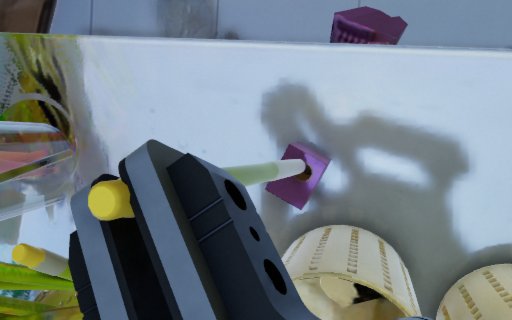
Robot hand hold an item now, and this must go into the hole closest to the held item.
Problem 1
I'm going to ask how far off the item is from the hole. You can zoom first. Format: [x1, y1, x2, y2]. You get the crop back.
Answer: [260, 120, 360, 220]
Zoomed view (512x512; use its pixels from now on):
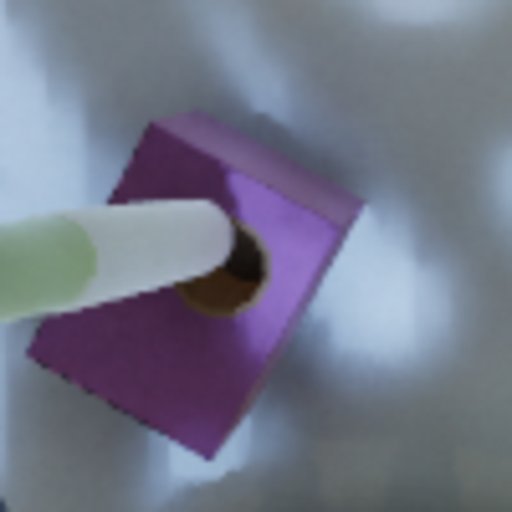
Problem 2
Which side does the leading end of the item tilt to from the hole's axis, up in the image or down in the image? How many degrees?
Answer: down, 3°
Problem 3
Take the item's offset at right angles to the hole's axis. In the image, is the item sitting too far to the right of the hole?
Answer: No
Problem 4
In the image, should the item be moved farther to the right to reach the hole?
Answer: Yes
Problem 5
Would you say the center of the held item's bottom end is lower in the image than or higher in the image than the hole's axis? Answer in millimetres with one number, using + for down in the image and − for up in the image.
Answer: -4
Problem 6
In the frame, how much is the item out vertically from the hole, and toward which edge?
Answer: 4 mm, toward the top edge
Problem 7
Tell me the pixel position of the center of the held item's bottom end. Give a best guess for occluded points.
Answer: (199, 236)
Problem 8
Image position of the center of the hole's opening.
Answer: (220, 267)
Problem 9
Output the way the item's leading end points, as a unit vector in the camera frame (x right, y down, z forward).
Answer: [0.27, -0.02, 0.96]
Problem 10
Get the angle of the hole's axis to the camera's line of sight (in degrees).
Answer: 9°
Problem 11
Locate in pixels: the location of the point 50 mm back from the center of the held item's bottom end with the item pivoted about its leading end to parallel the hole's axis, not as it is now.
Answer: (115, 288)
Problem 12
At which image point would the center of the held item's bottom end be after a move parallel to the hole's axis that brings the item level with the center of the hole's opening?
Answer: (210, 229)
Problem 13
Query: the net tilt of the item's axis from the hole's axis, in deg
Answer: 4°
